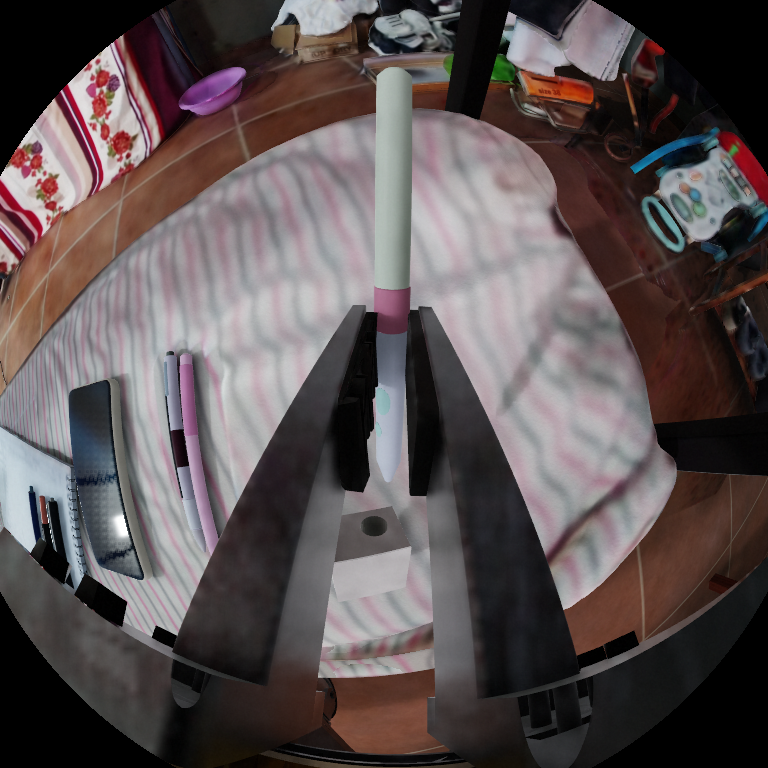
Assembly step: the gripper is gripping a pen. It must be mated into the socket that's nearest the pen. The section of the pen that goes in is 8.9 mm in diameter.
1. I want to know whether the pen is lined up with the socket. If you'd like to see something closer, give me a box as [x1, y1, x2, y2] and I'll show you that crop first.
[330, 410, 510, 590]
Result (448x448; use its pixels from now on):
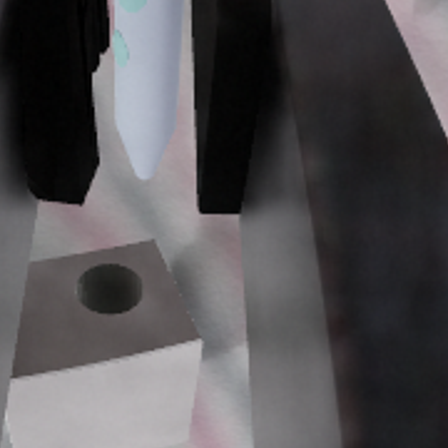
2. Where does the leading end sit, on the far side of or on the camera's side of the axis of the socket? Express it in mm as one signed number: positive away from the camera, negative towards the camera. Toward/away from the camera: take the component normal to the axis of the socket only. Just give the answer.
5.9
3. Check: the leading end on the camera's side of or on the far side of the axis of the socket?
far side
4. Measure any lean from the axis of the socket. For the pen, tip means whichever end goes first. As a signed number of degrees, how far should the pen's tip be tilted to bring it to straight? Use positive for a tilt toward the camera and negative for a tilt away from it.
+9°
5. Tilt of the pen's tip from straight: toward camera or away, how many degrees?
Away, 9°
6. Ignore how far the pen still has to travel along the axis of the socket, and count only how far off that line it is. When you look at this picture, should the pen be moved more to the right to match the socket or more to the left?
left
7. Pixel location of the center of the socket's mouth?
(109, 288)
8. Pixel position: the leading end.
(145, 172)
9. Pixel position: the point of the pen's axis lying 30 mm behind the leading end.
(148, 26)
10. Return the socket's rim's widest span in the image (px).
68 px
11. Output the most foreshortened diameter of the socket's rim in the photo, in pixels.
50 px
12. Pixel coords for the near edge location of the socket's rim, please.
(108, 314)
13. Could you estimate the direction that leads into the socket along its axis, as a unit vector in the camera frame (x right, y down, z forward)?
[-0.02, 0.92, 0.39]
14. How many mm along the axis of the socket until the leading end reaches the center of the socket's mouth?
21.9 mm
